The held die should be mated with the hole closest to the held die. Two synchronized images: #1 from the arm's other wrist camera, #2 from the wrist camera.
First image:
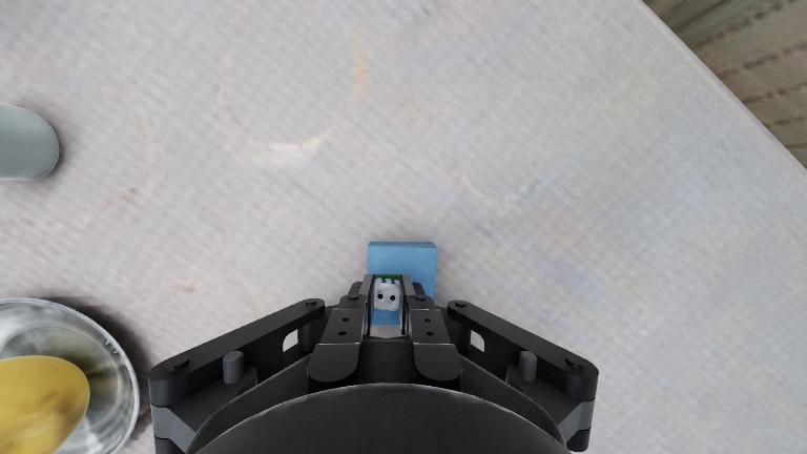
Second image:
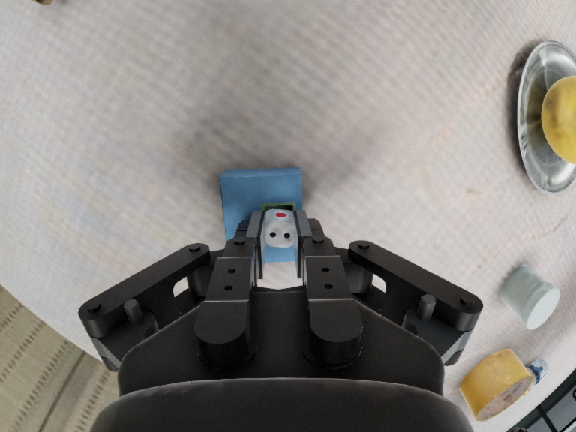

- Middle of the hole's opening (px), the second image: [279, 219]

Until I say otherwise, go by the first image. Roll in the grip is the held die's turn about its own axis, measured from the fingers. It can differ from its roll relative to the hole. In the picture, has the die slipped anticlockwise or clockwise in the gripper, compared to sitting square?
clockwise
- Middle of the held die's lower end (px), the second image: [279, 221]
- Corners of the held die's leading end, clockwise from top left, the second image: [266, 208], [294, 209], [292, 234], [264, 232]
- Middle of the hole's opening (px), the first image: [387, 288]
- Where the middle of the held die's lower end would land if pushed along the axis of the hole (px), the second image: [279, 219]
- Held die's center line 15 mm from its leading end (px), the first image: [386, 297]
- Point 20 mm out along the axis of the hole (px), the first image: [386, 300]
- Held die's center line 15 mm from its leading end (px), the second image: [280, 234]
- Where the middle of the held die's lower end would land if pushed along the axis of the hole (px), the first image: [387, 288]

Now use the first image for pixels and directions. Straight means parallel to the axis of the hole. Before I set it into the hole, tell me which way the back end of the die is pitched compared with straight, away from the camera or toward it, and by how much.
Toward the camera by 6°

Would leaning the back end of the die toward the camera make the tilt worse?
Yes
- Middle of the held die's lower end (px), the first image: [387, 290]

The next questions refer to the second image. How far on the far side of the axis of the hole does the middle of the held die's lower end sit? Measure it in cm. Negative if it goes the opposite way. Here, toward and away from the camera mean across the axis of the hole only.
0.00

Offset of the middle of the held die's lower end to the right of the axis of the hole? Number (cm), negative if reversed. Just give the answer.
0.01
